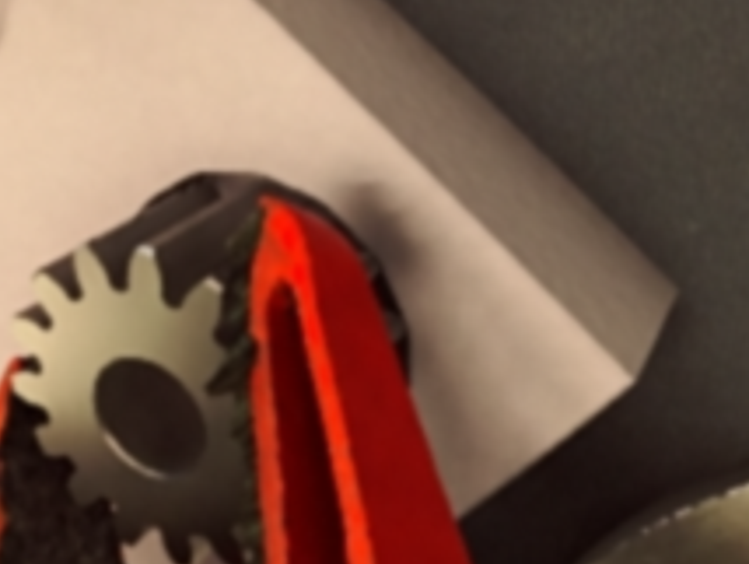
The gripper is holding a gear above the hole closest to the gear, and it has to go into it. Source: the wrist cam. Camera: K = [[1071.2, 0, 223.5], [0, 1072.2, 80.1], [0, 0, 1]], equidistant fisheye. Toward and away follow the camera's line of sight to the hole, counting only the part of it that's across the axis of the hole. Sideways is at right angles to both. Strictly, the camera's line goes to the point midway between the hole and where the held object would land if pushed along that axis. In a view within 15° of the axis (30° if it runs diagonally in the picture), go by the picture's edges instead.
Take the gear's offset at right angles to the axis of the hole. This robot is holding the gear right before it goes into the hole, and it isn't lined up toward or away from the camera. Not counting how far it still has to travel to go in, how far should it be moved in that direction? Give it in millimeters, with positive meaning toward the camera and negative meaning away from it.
-2.2 mm
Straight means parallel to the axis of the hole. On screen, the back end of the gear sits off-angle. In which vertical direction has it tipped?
Down
